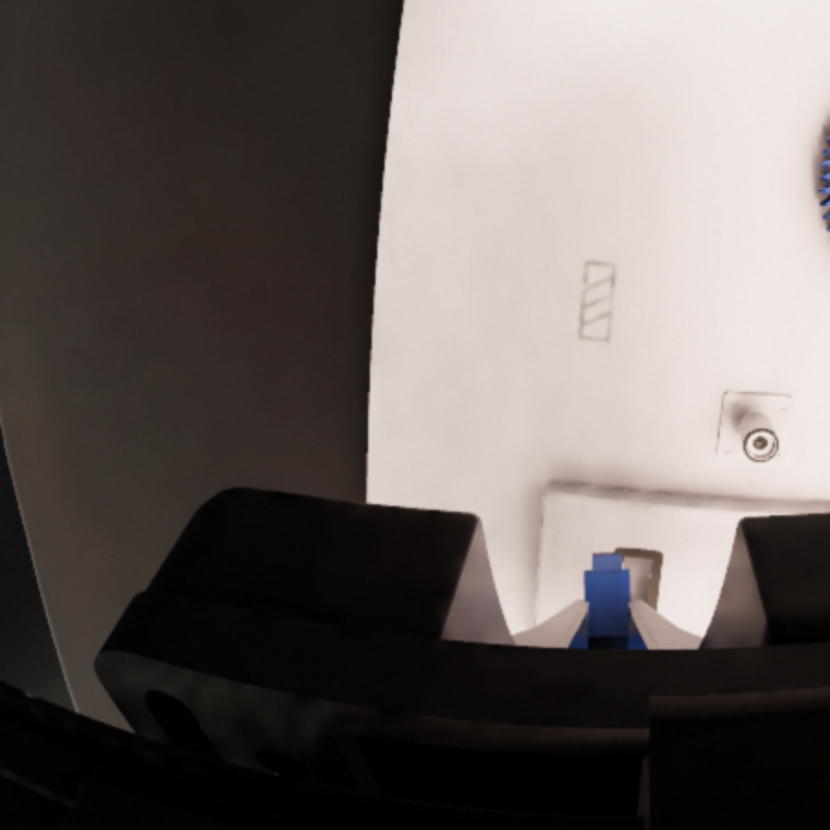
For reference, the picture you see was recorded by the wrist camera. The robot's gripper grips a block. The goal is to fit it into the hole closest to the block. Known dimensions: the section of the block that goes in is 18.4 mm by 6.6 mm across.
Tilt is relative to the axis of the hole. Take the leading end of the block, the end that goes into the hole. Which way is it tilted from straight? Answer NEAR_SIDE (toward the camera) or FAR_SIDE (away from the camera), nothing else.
NEAR_SIDE
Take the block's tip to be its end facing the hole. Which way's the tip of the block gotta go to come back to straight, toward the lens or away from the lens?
Away
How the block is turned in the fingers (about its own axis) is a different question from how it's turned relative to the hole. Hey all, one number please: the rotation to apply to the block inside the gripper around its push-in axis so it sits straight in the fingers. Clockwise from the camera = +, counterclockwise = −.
3°
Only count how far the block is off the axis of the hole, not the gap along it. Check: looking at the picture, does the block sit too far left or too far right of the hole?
Too far left
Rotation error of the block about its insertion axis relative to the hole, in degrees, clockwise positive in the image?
-7
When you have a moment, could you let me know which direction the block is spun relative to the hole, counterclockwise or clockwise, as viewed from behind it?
Counterclockwise
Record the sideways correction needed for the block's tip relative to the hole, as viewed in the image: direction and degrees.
Right, 6°
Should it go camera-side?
No.
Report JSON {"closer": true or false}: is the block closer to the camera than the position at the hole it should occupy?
{"closer": true}
